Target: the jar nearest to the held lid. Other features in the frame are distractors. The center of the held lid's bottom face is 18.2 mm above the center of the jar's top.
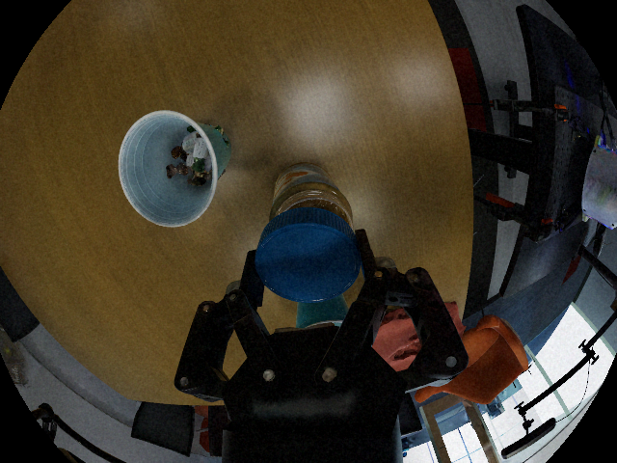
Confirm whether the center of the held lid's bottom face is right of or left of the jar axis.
Left
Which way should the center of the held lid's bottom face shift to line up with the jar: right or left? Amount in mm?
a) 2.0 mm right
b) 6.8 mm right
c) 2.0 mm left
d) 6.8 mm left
b
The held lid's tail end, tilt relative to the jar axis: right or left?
Left
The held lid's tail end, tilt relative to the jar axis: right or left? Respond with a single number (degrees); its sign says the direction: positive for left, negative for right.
7
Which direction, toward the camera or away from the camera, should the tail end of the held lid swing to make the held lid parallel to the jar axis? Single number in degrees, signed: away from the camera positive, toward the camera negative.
-4
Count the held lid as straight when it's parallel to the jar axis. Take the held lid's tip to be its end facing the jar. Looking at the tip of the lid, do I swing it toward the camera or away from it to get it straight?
Away
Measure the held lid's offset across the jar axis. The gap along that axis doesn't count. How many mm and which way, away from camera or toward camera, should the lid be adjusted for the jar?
1.9 mm toward the camera.
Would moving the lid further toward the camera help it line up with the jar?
Yes
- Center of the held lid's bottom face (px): [308, 251]
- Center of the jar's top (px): [314, 235]
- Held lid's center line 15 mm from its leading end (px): [307, 264]
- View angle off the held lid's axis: 38 deg
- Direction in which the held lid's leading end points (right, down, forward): [0.02, -0.54, 0.84]
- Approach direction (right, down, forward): [-0.08, -0.46, 0.88]
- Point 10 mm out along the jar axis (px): [315, 241]
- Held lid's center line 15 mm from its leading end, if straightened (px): [309, 263]
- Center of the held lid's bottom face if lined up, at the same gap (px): [316, 247]
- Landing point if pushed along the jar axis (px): [306, 239]
